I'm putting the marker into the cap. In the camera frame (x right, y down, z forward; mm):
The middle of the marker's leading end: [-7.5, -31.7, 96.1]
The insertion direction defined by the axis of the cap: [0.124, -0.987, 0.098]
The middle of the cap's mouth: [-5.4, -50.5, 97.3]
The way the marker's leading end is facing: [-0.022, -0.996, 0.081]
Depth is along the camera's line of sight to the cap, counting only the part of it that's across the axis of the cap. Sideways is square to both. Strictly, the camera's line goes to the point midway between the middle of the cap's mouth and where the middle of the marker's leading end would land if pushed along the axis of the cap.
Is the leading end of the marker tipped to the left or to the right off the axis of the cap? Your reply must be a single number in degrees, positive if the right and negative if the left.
-8
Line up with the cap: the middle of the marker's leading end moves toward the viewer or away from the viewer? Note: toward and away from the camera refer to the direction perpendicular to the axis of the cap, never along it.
Toward
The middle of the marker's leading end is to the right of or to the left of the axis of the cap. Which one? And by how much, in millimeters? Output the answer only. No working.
0 mm
